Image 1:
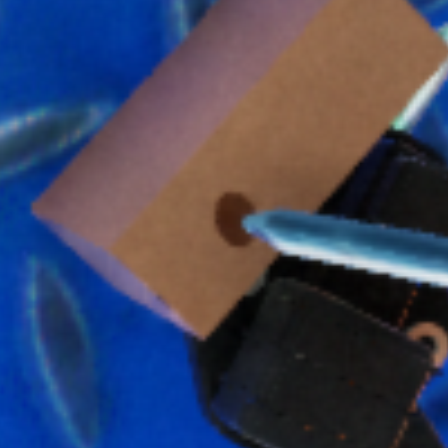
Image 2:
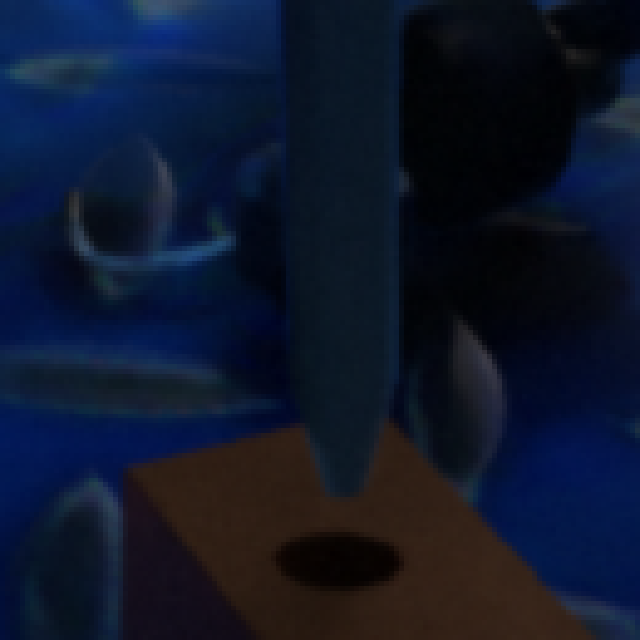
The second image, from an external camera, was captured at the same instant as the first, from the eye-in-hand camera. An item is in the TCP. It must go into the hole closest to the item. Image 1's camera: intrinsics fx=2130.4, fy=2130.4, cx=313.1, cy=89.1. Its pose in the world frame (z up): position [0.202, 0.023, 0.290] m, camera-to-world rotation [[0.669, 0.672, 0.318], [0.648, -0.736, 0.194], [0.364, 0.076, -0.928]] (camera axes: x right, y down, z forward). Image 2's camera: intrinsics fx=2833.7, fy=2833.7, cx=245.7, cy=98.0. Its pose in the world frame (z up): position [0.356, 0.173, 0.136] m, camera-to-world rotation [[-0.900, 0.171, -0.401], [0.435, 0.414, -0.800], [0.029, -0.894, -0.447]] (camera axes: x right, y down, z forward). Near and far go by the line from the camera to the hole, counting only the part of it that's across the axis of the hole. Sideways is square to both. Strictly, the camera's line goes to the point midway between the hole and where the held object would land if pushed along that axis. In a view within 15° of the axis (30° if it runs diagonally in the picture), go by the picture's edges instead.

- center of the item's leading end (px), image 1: (249, 223)
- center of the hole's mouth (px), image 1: (236, 219)
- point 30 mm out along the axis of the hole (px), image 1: (324, 255)
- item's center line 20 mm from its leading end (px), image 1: (340, 245)
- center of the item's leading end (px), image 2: (345, 488)
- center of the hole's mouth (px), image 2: (337, 560)
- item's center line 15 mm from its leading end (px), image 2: (338, 289)
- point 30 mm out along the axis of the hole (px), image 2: (362, 92)
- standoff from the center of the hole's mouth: 5 mm
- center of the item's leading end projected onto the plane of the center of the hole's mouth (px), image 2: (341, 560)
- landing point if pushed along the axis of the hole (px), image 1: (236, 218)
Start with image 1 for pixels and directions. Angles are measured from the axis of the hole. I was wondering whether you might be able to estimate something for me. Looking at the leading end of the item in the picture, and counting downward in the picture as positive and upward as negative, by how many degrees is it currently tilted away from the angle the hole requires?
+4°
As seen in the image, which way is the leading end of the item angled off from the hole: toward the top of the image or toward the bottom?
bottom
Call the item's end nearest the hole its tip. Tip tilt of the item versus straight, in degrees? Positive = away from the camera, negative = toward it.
-11°
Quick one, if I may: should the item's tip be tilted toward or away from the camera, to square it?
Away
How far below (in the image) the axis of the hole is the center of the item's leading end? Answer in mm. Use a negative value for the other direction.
0
